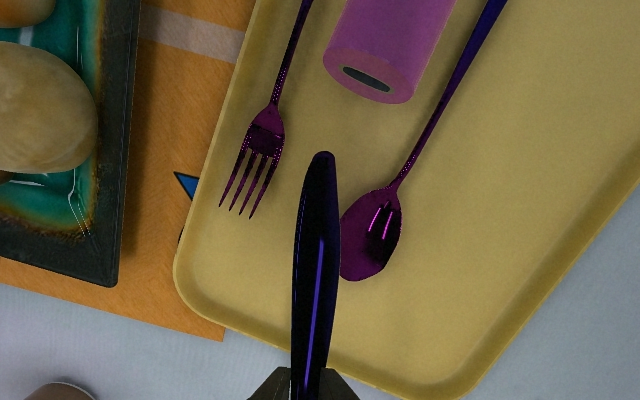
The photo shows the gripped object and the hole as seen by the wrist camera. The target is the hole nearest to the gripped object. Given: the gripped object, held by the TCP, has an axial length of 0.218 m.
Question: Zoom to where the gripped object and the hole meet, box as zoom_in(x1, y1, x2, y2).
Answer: zoom_in(130, 0, 480, 350)
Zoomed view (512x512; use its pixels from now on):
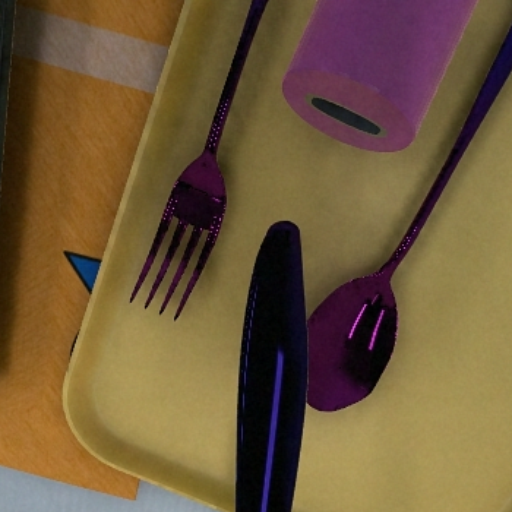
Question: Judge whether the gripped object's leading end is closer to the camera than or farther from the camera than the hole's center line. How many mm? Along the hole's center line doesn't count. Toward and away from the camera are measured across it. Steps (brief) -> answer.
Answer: Leading end at [285, 220], hole at [345, 116]
Gap along the axis ≈ 31.1 mm
Pushed straight in, it lands at [336, 104]
Its miss has a component of 6.6 px closer to the camera
Scale that way ≈ 1.71 px/mm
Offset = 6.6 / 1.71 = 3.9 mm
=> closer, 3.9 mm
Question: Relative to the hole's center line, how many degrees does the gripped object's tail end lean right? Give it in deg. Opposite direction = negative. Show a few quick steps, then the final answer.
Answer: Leading end at [285, 220]
50 mm back along its center line: [270, 413]
If it were straight, that would be at [206, 397]
The difference has a component of 65.1 px right
At about 3.84 px/mm, that's 65.1 / 3.84 = 17.0 mm
Its tail end leans asin(17.0 / 50) = 20° that way, so its leading end points left
=> 20
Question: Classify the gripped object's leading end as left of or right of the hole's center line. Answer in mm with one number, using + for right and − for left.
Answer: -3.3
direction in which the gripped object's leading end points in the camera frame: [0.08, -1.00, -0.06]
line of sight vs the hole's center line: 67 degrees
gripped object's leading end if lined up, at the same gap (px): [296, 227]
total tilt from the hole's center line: 20 degrees
